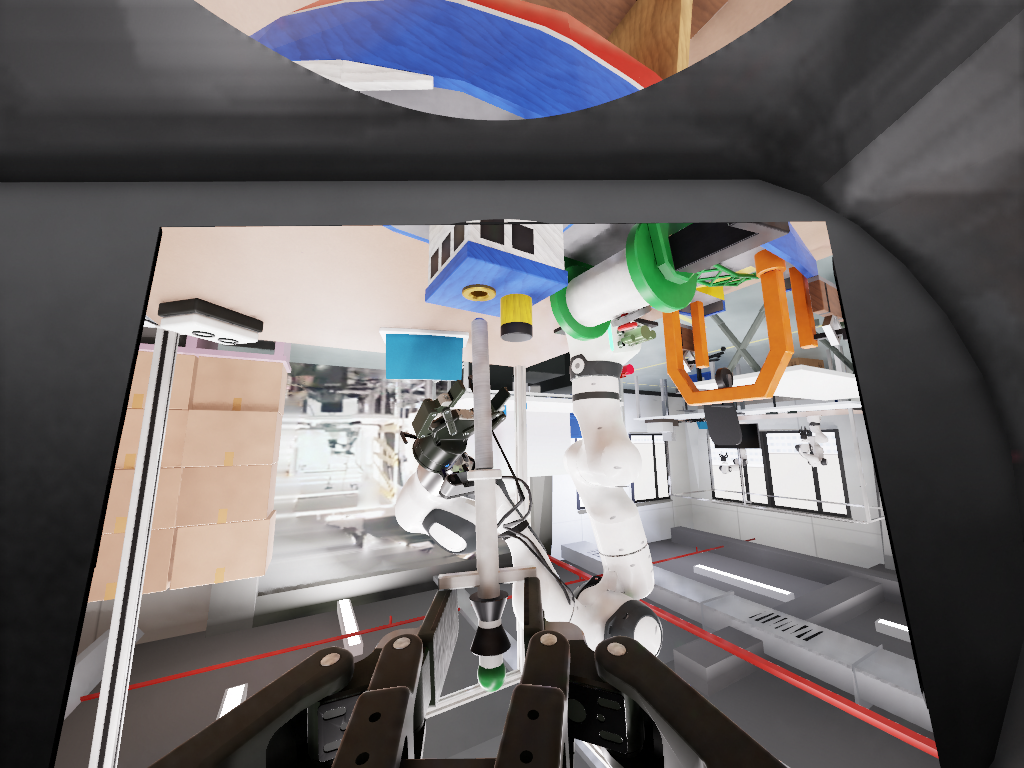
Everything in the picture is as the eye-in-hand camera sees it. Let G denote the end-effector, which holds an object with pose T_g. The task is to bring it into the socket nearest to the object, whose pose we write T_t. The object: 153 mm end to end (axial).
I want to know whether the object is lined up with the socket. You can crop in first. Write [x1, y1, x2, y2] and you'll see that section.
[420, 280, 520, 380]
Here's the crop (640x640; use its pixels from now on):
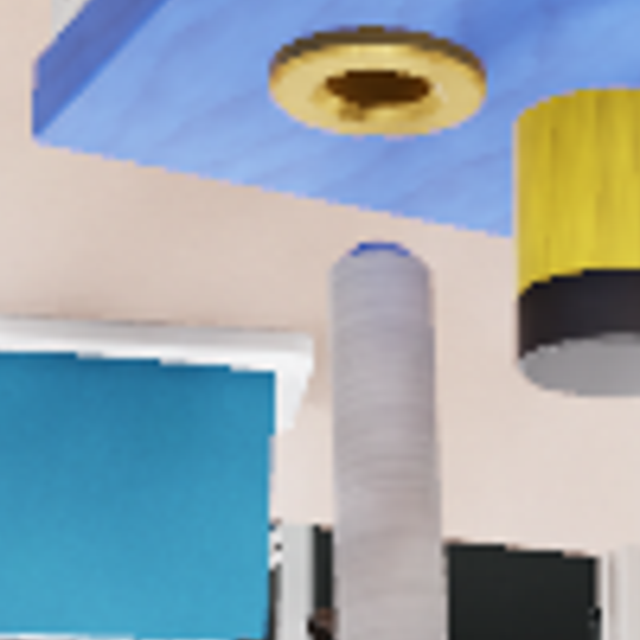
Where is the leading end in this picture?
x=379, y=253
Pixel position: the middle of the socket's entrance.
x=378, y=97
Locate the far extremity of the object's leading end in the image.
x=379, y=274
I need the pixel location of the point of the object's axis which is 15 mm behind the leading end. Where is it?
x=385, y=436
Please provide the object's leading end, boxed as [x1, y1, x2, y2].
[330, 231, 427, 274]
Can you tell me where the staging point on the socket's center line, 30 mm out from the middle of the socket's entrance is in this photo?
x=376, y=469
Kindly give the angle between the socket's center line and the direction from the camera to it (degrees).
67
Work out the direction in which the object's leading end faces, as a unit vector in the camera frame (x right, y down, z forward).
[-0.06, -0.96, 0.26]
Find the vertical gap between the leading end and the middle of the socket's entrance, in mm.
13.3
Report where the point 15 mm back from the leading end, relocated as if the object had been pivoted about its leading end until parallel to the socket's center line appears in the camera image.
x=378, y=443
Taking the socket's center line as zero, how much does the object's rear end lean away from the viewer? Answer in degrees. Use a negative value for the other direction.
-6
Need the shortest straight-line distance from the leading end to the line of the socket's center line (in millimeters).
1.5
